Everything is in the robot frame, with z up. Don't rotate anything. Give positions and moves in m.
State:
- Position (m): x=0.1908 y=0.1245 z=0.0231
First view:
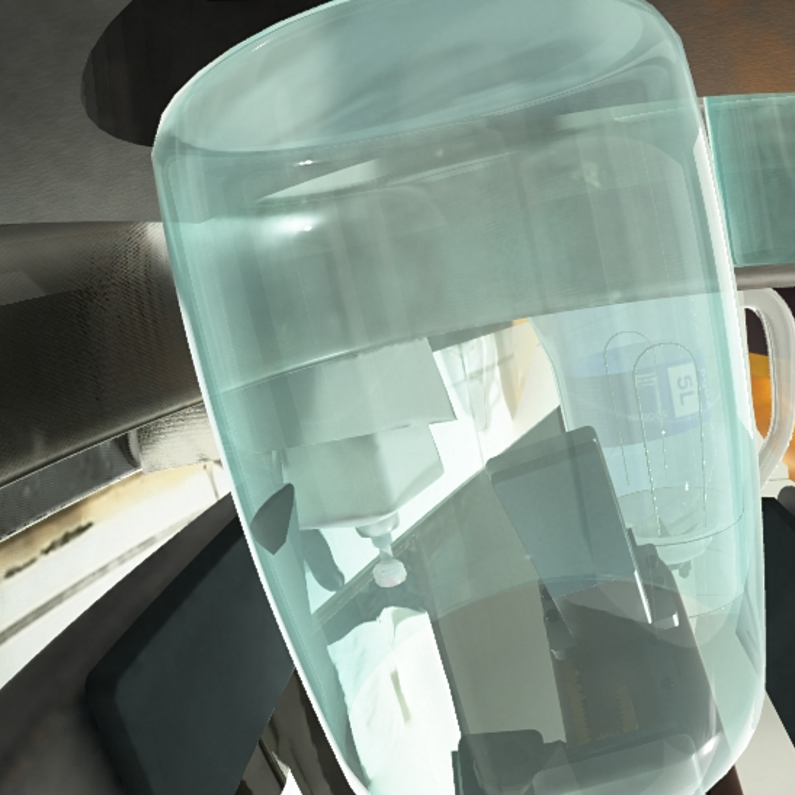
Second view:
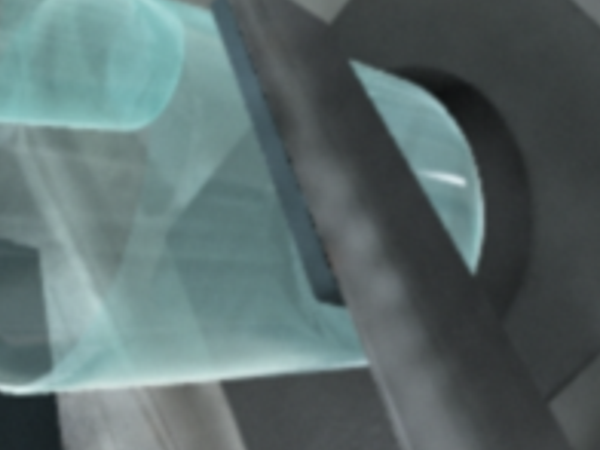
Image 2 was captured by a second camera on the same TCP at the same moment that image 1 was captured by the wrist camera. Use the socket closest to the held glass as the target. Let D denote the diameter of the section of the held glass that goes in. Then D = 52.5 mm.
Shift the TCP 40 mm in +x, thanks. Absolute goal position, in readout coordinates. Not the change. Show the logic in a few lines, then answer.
Now at x=0.1908 y=0.1245 z=0.0231
Move by x=0.0400 y=0.0000 z=0.0000
x: 0.1908 + 0.0400 = 0.2308
y: 0.1245 + 0.0000 = 0.1245
z: 0.0231 + 0.0000 = 0.0231
Final answer: x=0.2308 y=0.1245 z=0.0231
